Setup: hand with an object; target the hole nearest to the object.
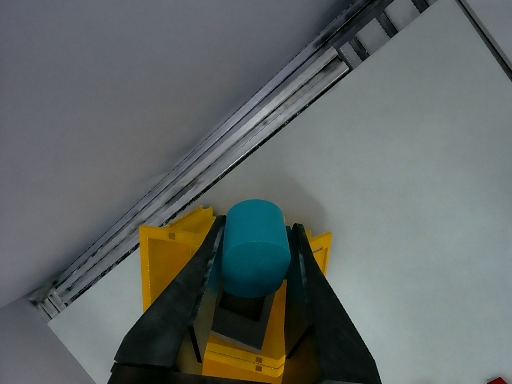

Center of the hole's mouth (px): (243, 294)
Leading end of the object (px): (249, 276)
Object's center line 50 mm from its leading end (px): (256, 233)
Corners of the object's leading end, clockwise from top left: (239, 257), (258, 257), (260, 298), (238, 297)
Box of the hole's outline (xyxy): [216, 270, 269, 322]
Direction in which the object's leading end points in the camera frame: [-0.10, 0.76, 0.64]
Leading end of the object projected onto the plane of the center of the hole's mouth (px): (244, 305)
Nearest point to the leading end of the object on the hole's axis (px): (247, 263)
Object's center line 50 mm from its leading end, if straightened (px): (254, 239)
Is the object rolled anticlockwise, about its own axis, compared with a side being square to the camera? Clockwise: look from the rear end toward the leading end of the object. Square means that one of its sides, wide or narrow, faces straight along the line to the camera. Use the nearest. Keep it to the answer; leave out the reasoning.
Yes
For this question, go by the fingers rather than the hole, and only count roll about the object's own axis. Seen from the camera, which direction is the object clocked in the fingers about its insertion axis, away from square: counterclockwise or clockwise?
counterclockwise
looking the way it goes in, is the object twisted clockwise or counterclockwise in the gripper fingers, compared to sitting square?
counterclockwise
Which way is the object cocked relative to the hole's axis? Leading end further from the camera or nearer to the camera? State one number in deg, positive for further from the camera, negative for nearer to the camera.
-4
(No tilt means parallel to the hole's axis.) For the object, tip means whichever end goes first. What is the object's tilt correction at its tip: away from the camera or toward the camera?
The tip needs 4° away from the camera.
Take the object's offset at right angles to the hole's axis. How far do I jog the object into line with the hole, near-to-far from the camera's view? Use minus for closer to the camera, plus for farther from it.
+10.3 mm
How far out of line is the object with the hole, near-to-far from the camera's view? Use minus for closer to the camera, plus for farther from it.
-10.3 mm
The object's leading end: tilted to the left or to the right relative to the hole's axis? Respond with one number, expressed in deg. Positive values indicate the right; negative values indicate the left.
-1
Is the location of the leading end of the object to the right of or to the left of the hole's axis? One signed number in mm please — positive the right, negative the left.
2.7
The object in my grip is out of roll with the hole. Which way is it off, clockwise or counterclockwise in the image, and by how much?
Counterclockwise, by 19°.
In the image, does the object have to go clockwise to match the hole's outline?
Yes.
